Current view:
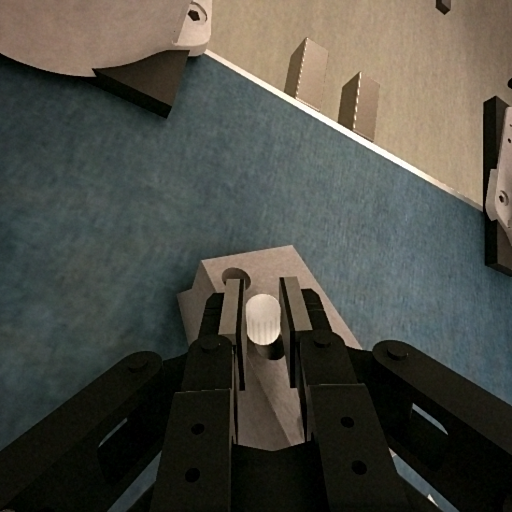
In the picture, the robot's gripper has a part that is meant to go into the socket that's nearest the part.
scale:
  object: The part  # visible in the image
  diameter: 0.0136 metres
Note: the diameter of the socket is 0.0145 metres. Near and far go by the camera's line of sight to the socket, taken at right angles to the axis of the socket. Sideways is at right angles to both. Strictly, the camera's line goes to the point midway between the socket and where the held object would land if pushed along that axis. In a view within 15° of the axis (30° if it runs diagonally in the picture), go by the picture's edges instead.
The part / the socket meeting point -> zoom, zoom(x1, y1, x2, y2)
zoom(210, 280, 310, 380)
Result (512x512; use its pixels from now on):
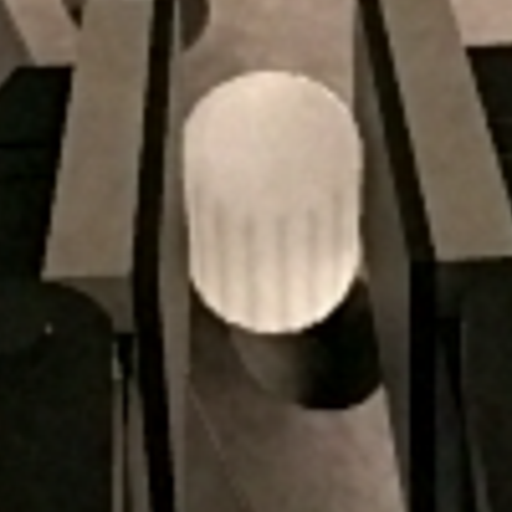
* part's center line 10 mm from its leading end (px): (271, 197)
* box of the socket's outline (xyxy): [229, 251, 393, 411]
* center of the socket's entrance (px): (312, 328)
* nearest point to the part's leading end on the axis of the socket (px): (330, 303)
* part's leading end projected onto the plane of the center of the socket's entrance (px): (256, 290)
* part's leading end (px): (272, 264)

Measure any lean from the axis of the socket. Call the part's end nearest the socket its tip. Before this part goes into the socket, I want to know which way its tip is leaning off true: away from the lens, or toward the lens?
Away from the lens

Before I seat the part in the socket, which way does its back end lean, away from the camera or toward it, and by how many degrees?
Toward the camera, by 11 degrees.
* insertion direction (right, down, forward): [-0.31, 0.65, 0.69]
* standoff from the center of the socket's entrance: 4 mm

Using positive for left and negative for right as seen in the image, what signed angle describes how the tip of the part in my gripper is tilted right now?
-16°

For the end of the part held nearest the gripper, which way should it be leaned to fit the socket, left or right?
right
